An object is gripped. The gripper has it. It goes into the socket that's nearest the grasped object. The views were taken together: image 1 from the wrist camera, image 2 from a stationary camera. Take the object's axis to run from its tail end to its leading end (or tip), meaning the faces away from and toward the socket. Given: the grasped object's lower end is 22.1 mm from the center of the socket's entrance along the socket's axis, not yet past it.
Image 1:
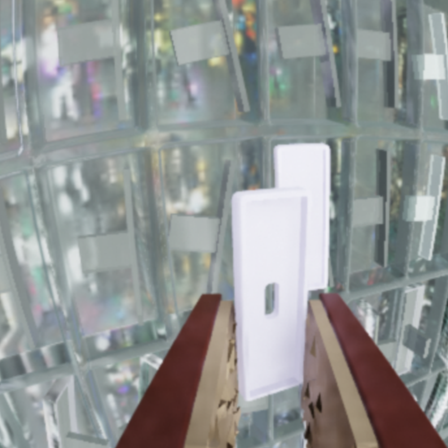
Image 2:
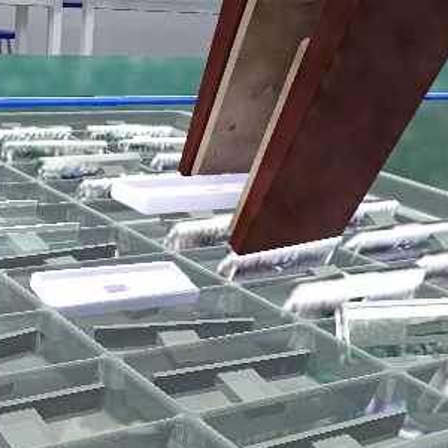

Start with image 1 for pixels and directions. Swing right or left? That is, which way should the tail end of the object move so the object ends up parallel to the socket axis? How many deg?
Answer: 0°
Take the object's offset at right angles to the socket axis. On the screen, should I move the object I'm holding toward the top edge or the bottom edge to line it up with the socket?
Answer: top
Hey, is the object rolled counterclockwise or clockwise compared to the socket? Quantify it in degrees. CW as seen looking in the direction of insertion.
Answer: clockwise, 1°
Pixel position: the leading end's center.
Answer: [267, 297]
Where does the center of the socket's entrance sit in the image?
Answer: [219, 239]
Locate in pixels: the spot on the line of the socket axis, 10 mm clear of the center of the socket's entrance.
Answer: [238, 252]
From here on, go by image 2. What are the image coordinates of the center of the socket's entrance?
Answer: [178, 315]
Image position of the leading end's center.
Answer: [210, 200]
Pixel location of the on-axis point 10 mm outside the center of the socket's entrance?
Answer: [184, 265]
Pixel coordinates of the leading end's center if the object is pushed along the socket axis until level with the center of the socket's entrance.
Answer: [196, 313]
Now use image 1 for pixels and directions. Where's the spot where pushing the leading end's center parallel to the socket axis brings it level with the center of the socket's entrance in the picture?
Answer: [219, 257]
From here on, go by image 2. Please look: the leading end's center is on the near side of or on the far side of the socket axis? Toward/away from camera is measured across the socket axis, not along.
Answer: far side
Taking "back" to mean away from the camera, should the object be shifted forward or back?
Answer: forward
